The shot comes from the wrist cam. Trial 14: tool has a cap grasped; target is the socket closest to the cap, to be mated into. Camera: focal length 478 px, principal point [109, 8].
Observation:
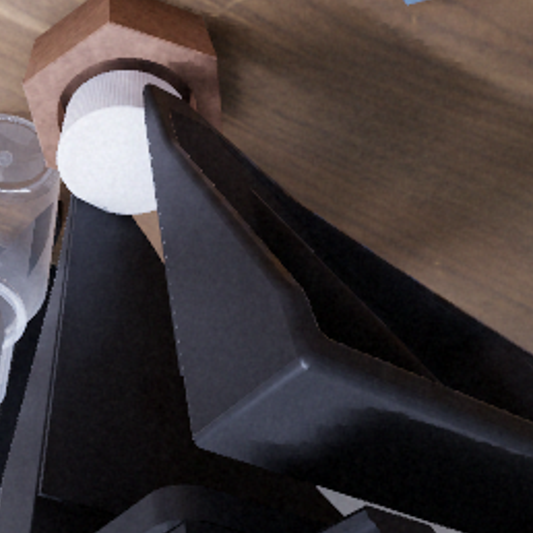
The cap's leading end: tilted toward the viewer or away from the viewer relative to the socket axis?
away
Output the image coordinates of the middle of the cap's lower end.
[127, 122]
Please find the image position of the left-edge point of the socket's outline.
[57, 119]
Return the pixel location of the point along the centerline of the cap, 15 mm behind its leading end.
[125, 157]
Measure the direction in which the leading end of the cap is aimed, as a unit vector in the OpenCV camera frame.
[0.06, -0.41, 0.91]
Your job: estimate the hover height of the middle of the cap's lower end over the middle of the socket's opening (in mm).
2.6 mm
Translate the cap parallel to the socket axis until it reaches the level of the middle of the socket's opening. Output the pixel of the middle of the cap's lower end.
[126, 116]
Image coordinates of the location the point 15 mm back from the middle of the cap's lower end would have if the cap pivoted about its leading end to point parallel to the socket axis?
[128, 158]
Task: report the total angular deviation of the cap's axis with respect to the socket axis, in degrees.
4.0°
